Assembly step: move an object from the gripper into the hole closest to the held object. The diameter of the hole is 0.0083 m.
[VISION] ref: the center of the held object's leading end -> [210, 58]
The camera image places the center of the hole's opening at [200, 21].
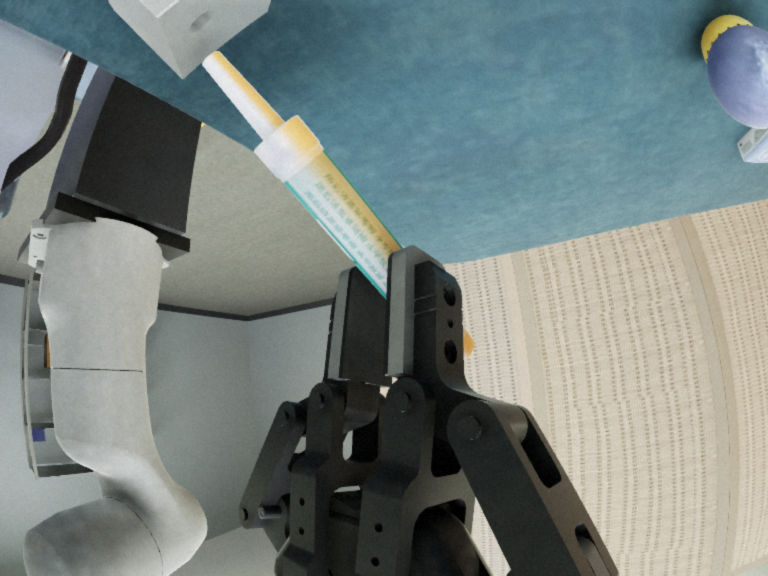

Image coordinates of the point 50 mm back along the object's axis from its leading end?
[319, 184]

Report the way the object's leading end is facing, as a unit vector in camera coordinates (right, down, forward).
[-0.58, -0.67, -0.46]

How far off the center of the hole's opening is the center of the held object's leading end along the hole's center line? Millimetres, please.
10 mm

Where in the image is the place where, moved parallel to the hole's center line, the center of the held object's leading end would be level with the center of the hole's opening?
[190, 37]

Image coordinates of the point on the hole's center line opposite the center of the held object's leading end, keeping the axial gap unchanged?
[221, 42]

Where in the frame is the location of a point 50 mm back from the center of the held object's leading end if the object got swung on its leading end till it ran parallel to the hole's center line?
[325, 177]

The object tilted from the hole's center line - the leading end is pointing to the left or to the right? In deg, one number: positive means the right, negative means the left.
2.9

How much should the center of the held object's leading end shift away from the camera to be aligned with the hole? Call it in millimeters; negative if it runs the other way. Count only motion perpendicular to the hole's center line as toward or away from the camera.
-4

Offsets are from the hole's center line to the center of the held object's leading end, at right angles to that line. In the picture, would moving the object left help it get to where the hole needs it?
No

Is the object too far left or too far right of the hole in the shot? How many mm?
Left, 5 mm

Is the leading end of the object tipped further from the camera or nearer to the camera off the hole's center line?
further

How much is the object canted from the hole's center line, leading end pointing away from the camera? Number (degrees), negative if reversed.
2.9

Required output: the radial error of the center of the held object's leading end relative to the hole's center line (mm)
6 mm
